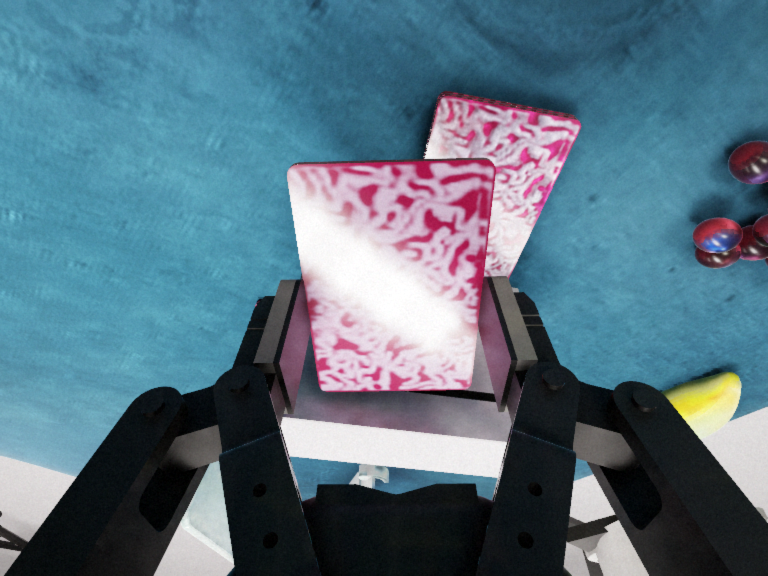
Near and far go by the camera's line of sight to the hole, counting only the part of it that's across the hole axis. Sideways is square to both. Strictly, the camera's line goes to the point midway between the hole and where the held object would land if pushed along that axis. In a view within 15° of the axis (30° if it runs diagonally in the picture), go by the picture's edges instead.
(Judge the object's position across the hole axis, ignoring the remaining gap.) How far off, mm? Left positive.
19 mm

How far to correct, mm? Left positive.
-19 mm

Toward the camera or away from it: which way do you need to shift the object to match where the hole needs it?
Away

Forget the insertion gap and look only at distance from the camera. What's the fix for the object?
Move it away from the camera.

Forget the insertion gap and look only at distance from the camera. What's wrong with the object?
Too close to the camera.

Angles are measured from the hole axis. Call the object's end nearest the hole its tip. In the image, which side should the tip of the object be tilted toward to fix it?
Left

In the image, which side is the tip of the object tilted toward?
Right

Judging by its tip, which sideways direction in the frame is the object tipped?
Right

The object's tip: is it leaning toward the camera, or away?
toward

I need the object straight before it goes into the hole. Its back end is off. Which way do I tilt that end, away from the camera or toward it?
Toward the camera.
